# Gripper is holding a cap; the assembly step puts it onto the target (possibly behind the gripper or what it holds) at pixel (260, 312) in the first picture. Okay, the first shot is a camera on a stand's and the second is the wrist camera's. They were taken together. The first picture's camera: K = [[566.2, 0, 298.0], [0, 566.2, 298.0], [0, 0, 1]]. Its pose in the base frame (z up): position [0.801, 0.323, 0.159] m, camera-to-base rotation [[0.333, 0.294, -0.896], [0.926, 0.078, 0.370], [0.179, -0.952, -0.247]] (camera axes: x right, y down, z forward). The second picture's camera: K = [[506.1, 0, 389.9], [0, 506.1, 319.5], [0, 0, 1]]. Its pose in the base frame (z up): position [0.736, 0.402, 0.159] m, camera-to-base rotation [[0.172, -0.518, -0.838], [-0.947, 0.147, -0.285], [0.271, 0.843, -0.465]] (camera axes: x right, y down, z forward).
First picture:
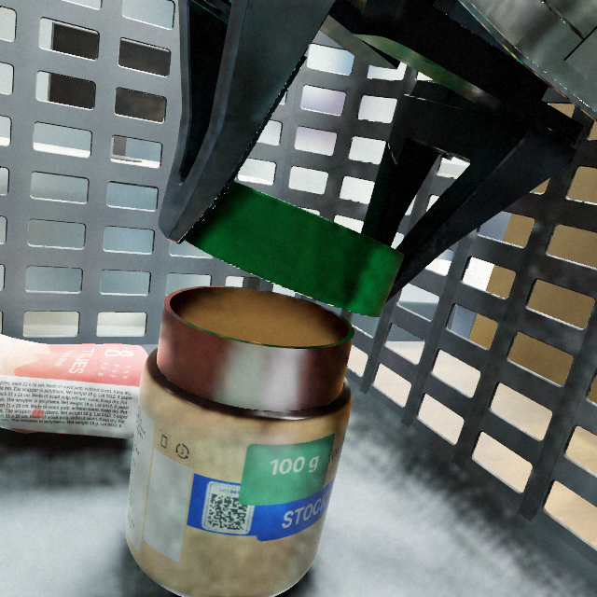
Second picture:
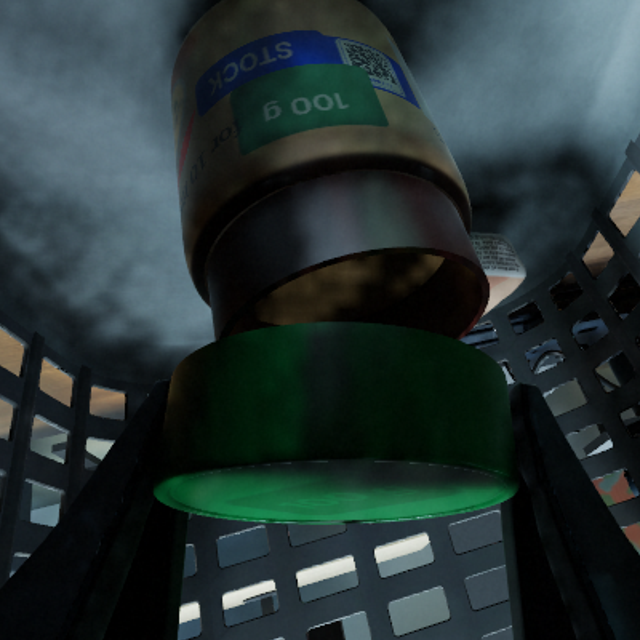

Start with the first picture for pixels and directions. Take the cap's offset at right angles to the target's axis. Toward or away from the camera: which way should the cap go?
Toward the camera
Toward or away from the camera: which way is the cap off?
Away from the camera
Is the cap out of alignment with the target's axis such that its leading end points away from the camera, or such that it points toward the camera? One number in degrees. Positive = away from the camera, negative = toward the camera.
-7
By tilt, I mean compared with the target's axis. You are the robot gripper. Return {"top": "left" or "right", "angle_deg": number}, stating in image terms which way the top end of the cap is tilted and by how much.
{"top": "right", "angle_deg": 12}
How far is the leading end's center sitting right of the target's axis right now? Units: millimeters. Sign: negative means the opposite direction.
4.2
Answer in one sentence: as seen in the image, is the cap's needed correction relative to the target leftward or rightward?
Its needed correction is leftward.
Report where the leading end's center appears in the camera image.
(281, 274)
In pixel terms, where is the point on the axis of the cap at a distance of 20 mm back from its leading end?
(305, 215)
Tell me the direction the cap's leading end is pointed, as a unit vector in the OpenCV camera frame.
[-0.38, 0.92, 0.11]
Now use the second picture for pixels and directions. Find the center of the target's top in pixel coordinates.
(360, 335)
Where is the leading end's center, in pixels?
(343, 398)
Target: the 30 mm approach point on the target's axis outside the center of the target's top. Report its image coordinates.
(398, 471)
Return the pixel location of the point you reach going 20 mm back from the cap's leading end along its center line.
(342, 498)
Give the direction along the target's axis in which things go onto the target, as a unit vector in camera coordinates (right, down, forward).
[-0.27, -0.84, 0.47]
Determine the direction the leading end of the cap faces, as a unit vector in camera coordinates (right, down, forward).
[-0.03, -0.87, 0.48]
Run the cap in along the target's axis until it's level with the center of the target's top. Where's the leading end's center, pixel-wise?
(331, 349)
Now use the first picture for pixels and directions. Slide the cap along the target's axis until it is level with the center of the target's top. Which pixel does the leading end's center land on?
(274, 309)
